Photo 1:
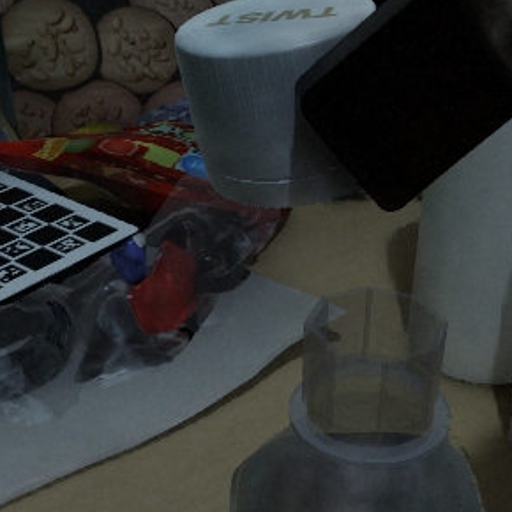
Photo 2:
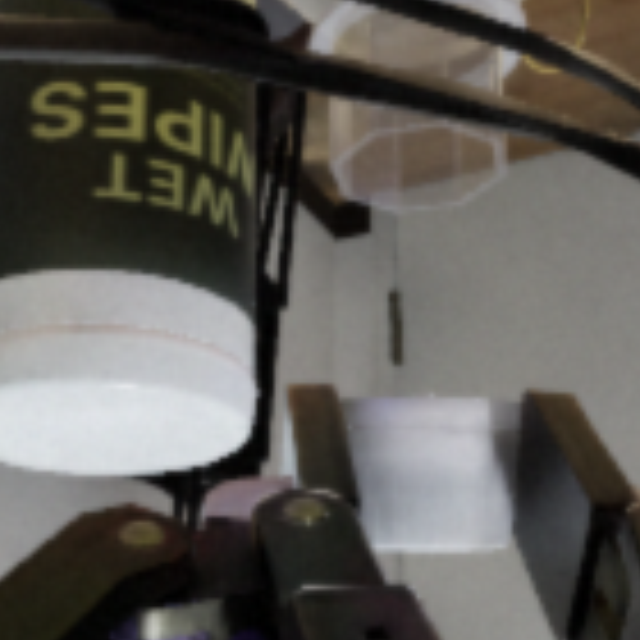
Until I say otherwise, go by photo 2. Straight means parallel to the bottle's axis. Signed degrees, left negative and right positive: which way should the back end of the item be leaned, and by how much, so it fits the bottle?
+2°

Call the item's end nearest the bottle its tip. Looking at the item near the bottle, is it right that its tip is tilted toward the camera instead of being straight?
Yes

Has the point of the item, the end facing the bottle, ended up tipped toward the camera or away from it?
Toward the camera

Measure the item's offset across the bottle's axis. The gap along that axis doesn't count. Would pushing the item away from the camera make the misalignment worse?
Yes

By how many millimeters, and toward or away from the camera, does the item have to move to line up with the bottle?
13 mm toward the camera.

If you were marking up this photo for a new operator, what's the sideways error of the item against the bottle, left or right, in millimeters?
Left, 2 mm
